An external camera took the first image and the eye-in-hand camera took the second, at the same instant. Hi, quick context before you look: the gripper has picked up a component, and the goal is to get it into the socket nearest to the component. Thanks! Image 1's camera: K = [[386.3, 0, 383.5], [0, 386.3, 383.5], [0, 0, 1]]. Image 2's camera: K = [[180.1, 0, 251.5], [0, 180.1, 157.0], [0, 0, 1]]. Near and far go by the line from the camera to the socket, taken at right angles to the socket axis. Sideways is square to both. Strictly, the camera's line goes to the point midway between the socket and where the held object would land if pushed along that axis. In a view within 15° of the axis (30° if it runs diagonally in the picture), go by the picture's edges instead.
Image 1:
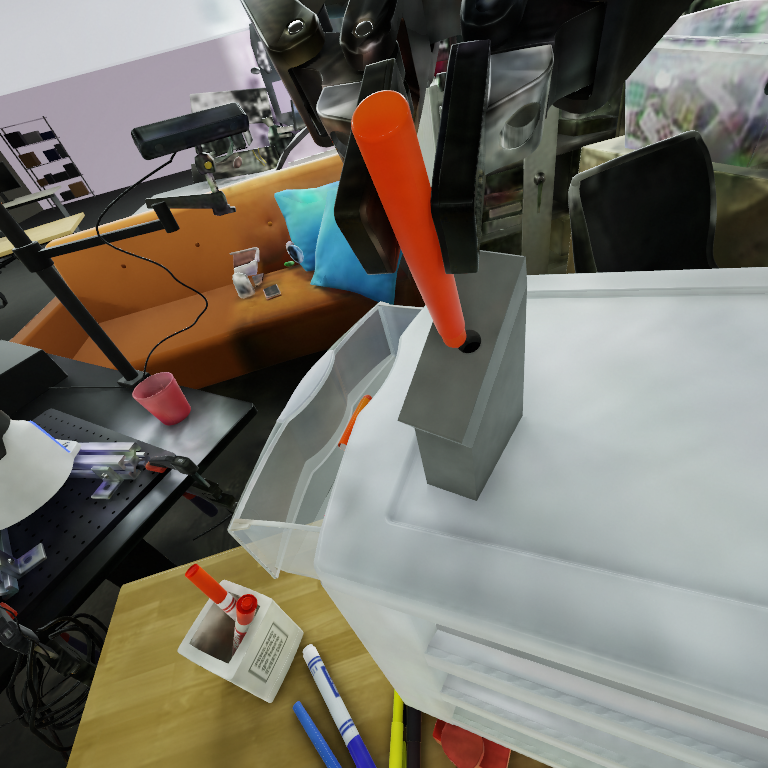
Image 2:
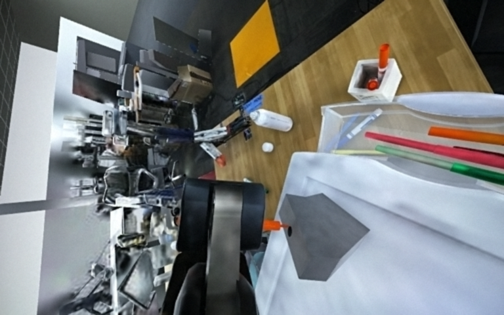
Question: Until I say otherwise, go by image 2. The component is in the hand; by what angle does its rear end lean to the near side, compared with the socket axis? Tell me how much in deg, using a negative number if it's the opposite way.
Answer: -1
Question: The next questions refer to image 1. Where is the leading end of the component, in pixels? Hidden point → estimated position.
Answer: [457, 345]
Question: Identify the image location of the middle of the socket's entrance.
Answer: [468, 341]
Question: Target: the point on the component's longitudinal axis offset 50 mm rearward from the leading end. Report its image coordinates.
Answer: [435, 281]
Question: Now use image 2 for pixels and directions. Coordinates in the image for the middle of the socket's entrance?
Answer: [289, 231]
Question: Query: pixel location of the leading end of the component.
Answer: [288, 226]
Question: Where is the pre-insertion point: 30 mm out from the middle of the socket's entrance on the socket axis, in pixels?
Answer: [258, 227]
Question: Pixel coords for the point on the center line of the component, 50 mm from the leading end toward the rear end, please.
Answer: [235, 223]
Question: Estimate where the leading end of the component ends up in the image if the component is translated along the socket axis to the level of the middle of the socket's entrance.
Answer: [289, 226]
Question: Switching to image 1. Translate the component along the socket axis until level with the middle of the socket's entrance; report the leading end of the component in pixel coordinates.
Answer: [458, 346]
